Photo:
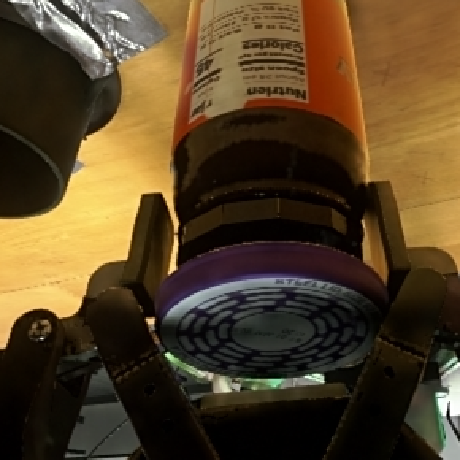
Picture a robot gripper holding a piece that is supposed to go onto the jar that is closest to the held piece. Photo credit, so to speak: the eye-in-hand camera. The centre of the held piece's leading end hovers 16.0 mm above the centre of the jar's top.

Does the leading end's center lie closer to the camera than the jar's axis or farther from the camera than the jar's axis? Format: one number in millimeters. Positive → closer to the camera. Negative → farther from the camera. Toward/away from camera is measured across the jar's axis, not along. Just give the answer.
+6

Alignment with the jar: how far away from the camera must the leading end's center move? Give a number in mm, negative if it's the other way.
+6

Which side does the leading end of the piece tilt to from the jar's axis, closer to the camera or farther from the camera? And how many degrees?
Farther, 8 degrees

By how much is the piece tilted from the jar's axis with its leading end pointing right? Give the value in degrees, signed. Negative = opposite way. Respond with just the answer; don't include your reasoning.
-1
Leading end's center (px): (272, 308)
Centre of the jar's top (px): (270, 268)
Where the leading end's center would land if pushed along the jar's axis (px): (271, 259)
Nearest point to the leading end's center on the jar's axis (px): (271, 315)
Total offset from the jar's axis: 6 mm
